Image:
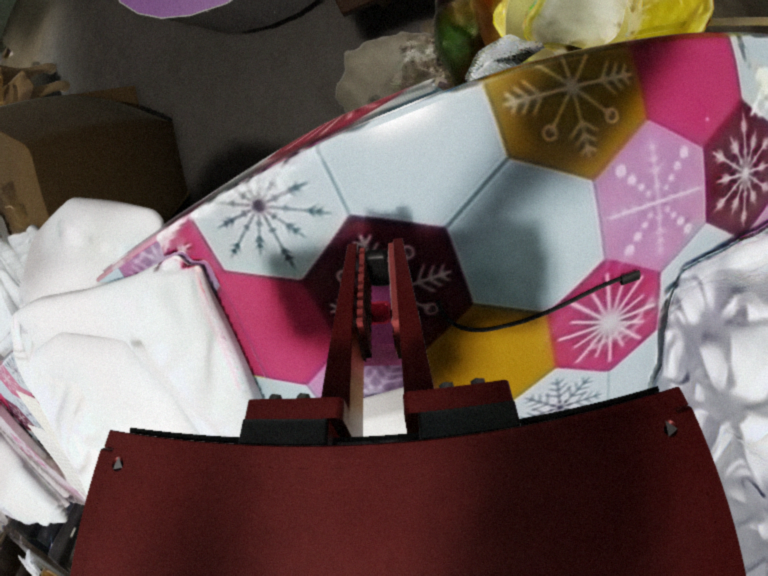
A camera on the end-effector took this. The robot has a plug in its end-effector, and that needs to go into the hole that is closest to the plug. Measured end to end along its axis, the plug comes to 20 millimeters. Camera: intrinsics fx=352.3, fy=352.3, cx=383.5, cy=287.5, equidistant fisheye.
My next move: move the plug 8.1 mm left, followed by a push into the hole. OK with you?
No. Tilt the plug's tail end 7° left and 2° to the near side, pivoting on its leading end. Then make that move, and push it straight in.

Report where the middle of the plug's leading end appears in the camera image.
[381, 283]

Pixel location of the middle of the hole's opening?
[375, 312]

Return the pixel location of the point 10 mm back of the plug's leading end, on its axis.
[378, 267]

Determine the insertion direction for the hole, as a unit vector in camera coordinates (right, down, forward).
[0.22, 0.56, 0.80]

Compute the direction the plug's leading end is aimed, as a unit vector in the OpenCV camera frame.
[0.12, 0.63, 0.77]

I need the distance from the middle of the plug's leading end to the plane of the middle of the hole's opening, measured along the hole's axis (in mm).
19.7

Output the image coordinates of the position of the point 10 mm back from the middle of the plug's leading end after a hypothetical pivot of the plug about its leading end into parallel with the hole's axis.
[376, 269]

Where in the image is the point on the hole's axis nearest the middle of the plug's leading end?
[364, 290]

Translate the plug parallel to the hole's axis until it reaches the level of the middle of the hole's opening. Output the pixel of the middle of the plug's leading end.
[390, 306]
